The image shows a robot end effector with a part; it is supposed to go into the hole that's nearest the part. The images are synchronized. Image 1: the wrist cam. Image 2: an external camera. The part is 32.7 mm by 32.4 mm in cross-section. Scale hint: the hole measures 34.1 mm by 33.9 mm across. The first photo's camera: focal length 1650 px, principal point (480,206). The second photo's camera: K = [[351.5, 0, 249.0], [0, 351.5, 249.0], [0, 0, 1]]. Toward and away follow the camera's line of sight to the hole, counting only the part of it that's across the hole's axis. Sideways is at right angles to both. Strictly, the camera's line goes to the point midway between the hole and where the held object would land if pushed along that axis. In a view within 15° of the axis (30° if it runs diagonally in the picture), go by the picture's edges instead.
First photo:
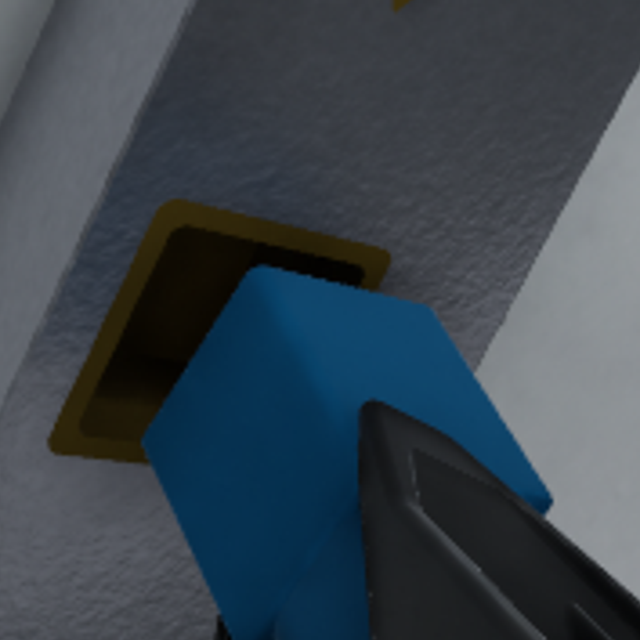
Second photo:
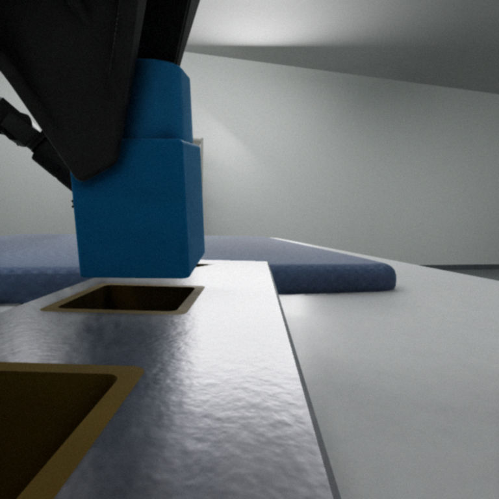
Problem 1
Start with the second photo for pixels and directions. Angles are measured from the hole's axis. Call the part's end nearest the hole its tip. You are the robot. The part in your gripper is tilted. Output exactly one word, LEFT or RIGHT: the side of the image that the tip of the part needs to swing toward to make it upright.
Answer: LEFT

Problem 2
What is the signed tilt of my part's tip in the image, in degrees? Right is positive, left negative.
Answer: 4°

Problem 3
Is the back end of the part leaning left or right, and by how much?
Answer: Left, 4°

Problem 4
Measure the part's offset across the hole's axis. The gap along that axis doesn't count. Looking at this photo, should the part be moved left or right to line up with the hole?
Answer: It should be moved left.

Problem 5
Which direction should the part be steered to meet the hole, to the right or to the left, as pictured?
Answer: It should be steered to the left.

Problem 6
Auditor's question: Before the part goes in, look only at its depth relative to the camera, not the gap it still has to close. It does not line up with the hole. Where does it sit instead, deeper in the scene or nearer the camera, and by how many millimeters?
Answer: Deeper in the scene, 1.7 mm

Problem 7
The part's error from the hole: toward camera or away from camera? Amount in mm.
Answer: Away from camera, 1.7 mm.

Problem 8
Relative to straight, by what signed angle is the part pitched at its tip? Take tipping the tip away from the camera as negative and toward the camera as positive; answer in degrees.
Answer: -8°

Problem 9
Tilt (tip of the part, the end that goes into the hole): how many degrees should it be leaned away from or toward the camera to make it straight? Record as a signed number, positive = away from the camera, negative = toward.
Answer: -8°

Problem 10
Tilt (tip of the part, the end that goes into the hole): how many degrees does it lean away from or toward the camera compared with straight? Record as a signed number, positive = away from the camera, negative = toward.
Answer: 8°
